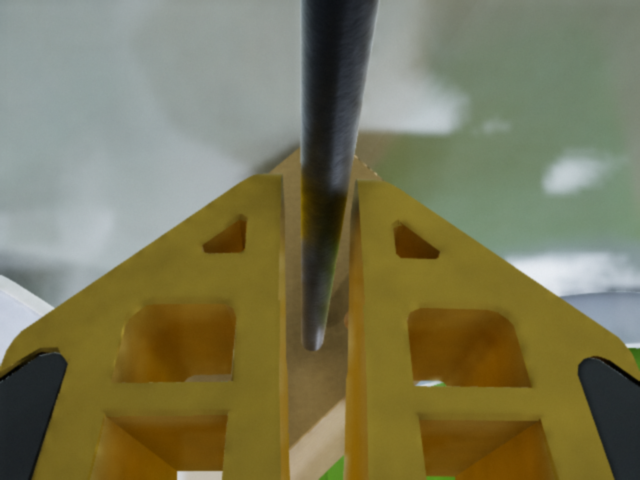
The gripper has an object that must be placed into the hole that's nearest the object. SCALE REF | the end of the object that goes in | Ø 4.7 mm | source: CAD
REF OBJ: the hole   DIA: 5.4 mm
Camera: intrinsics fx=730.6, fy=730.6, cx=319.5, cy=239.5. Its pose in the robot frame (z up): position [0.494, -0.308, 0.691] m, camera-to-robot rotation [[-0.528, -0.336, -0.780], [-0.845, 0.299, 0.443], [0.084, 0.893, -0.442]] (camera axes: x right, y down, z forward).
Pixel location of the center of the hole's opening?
[357, 320]
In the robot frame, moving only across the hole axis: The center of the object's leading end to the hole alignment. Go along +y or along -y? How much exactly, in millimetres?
-y, 8.5 mm
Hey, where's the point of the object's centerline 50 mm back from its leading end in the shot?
[320, 239]
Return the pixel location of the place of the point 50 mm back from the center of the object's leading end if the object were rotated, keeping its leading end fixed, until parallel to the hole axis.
[266, 230]
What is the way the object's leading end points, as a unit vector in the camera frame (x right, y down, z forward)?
[-0.03, 0.41, 0.91]
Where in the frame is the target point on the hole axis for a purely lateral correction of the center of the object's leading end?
[356, 316]
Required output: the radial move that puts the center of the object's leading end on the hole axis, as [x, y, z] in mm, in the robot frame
[-4.0, -8.5, -4.3]
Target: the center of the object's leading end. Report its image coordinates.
[312, 341]
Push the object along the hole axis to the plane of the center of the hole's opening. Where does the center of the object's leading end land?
[313, 345]
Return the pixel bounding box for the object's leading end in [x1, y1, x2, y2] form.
[300, 331, 323, 352]
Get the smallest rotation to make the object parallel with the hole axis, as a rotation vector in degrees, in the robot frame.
[1, 2, 8]
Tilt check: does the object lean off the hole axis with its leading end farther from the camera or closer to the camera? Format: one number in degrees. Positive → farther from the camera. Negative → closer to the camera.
4
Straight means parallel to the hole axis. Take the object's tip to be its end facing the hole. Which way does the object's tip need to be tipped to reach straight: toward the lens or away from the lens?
Toward the lens, by 4°.
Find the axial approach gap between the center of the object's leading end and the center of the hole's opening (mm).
2.3 mm
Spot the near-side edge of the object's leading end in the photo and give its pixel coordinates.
[315, 352]
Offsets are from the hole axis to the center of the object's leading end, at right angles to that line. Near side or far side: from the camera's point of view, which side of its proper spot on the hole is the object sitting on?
Near side
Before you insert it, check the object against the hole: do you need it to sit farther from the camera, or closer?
Farther
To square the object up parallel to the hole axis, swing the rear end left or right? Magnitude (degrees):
left, 8 deg
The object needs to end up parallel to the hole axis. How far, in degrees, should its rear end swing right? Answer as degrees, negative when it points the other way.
-8
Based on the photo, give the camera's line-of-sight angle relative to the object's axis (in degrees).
16 deg
